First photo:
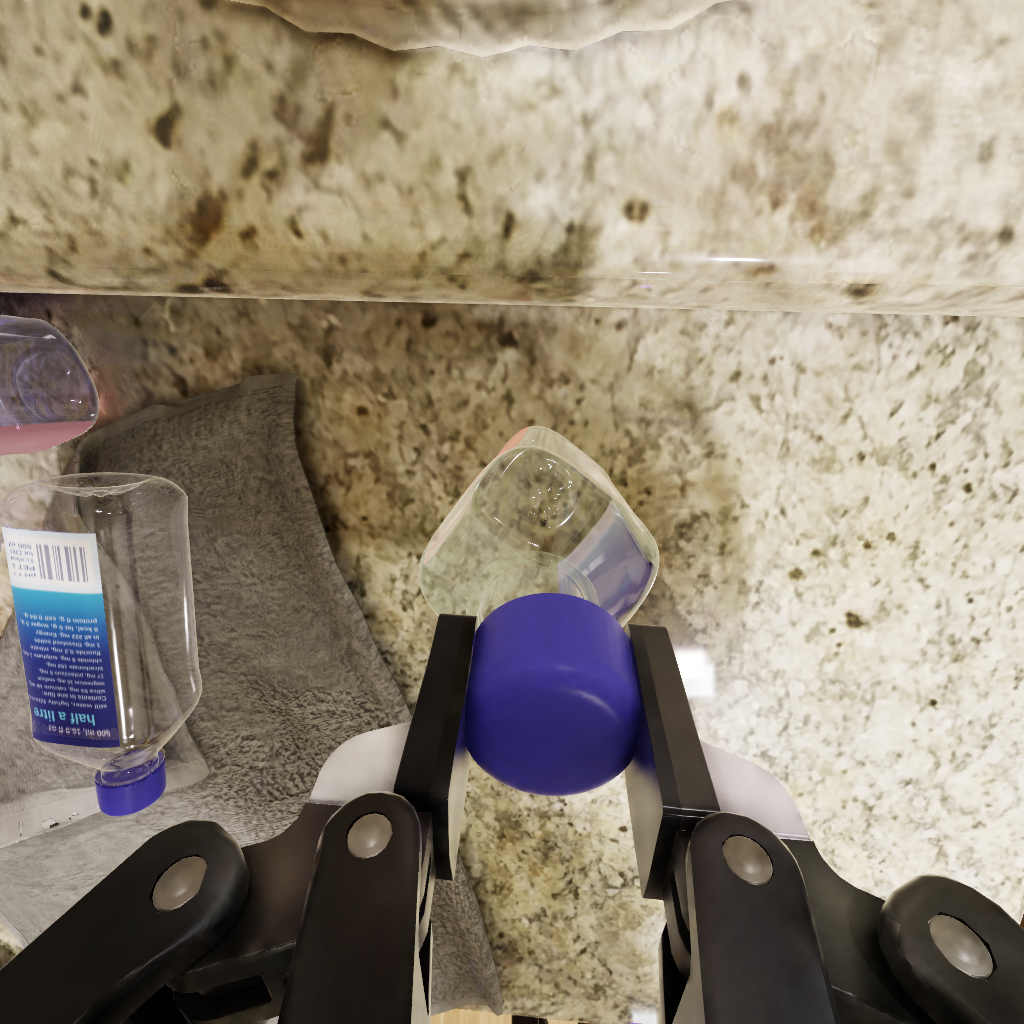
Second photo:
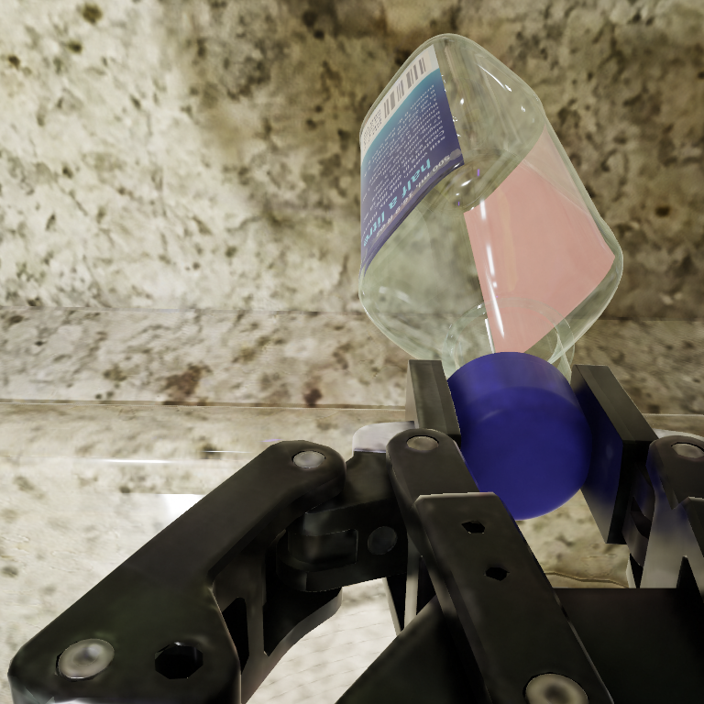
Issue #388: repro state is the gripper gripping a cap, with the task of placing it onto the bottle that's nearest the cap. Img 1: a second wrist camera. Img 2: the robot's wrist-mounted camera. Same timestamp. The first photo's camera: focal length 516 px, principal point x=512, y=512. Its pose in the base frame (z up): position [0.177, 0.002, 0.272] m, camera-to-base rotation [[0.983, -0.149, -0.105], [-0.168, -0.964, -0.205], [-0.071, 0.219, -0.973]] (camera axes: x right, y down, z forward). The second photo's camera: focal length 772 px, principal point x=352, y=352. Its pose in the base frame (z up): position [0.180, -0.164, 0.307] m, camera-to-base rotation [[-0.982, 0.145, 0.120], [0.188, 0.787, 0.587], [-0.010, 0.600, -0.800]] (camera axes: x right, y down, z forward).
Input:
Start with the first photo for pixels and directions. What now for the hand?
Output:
Tilt the cap's back end 12° to the near side, pivoting on its leading end. Move the cap 4.0 mm left and 0.7 mm to the far side. Then push it straight on.
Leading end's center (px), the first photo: x=550, y=659
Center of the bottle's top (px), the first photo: x=530, y=643
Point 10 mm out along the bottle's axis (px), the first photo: x=528, y=668
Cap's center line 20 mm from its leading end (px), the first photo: x=550, y=744
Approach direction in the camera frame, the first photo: [0.07, -0.22, 0.97]
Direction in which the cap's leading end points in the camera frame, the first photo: [0.06, -0.42, 0.90]
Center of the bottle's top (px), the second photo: x=517, y=391
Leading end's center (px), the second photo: x=503, y=415
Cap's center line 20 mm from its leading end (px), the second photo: x=520, y=465
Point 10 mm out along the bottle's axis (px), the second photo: x=524, y=421
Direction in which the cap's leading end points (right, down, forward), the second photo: [0.02, -0.41, 0.91]
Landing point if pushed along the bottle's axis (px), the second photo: x=498, y=394
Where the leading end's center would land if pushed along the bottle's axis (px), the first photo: x=550, y=641
